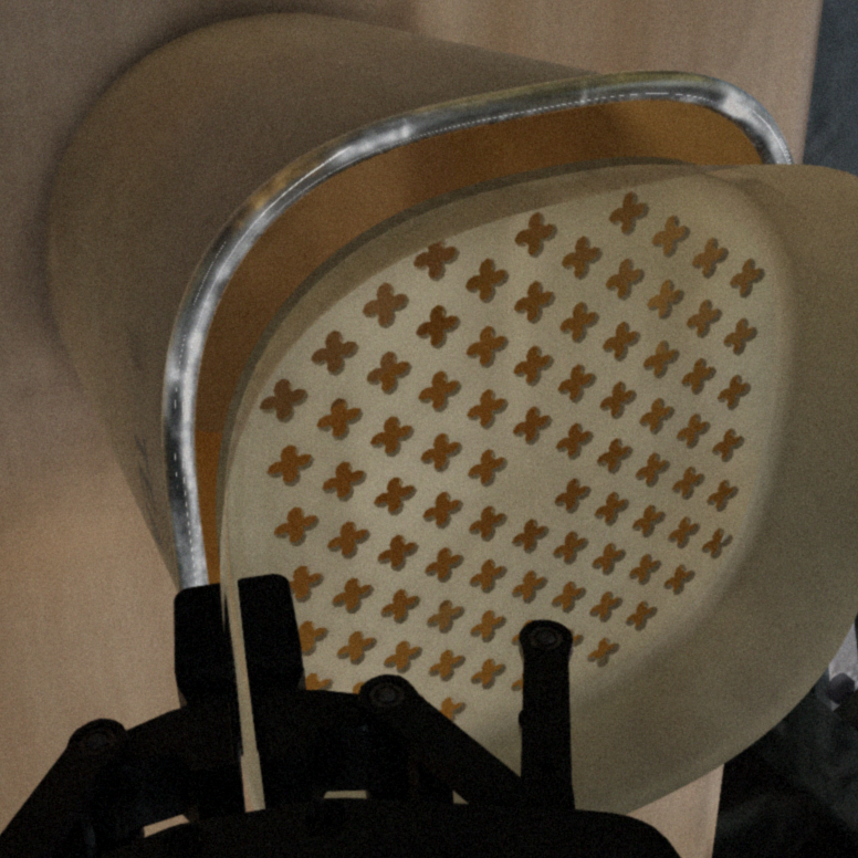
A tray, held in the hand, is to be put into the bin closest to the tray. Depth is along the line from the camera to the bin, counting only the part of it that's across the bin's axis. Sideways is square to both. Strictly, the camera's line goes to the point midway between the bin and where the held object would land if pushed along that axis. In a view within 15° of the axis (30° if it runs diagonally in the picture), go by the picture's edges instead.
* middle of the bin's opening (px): (526, 451)
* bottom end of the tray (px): (526, 479)
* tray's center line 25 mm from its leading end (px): (602, 556)
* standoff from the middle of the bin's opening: 9.5 mm
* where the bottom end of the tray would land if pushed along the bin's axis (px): (499, 455)

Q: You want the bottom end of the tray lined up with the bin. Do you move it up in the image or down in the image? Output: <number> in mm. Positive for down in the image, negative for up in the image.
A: -4.0

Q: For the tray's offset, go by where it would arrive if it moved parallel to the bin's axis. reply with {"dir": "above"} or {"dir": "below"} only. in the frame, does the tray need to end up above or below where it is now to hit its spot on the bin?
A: {"dir": "above"}

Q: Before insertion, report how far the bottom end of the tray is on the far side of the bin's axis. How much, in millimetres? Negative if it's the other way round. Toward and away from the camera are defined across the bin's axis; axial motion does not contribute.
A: -5.2

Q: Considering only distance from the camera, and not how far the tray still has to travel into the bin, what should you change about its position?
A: Move it farther from the camera

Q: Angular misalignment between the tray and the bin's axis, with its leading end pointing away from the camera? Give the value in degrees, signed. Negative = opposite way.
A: 1

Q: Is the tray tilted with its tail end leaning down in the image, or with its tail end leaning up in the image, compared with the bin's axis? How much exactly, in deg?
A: down, 4°
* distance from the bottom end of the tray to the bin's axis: 6.6 mm
